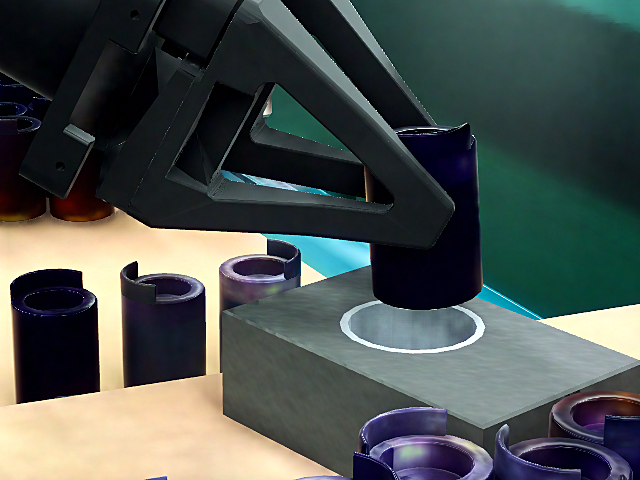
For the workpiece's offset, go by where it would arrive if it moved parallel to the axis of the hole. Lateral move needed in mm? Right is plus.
-4 mm
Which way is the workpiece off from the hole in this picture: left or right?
right
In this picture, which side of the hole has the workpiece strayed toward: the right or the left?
It has strayed toward the right.
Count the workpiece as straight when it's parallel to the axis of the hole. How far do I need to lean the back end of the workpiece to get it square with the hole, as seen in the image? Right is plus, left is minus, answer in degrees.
5°
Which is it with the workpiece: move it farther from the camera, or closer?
Move it closer to the camera, 1 mm.
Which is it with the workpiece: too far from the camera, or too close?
Too far from the camera, 1 mm.
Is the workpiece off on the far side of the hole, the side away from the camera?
Yes
